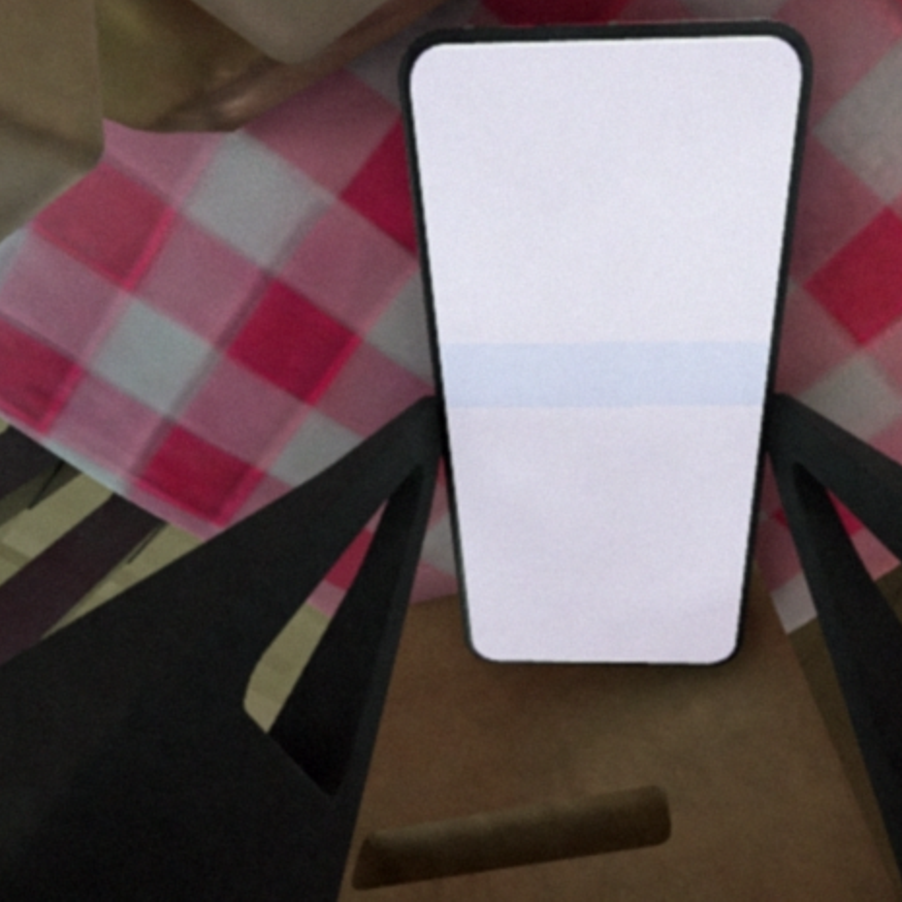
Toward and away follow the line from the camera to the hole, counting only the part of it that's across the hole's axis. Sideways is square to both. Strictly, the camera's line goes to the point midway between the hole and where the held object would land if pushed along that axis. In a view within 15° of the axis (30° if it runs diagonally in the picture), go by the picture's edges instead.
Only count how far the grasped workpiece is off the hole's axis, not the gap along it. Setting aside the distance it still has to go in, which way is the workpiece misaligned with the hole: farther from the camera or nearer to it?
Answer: Farther

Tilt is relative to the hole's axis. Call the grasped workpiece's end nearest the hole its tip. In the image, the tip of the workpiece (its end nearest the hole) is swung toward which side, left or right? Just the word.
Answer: left

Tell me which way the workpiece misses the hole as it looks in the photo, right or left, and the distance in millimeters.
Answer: Right, 40 millimeters
